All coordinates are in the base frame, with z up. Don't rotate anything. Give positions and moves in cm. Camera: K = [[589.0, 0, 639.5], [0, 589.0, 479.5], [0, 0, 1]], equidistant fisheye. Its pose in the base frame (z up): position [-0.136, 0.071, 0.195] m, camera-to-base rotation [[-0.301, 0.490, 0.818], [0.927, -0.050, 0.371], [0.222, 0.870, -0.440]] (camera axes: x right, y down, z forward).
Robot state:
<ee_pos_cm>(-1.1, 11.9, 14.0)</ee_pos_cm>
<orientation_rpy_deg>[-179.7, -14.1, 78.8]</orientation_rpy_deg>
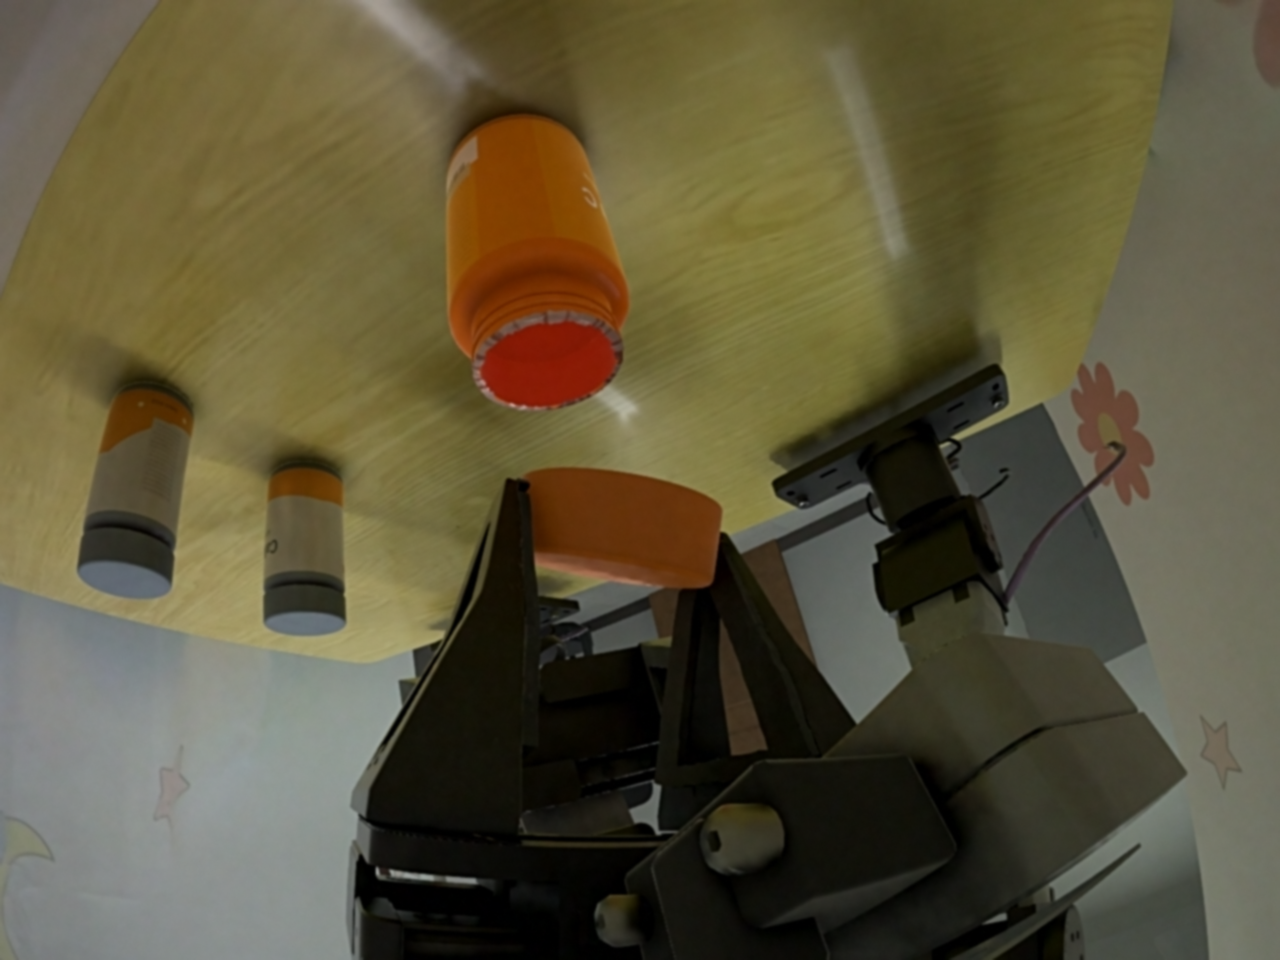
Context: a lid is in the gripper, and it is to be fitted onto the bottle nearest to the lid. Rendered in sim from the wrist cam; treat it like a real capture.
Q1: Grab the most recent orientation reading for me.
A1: [-179.7, -14.1, 78.8]
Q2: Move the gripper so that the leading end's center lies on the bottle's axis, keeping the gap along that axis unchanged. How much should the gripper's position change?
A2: (-0.6, -1.4, 0.0)
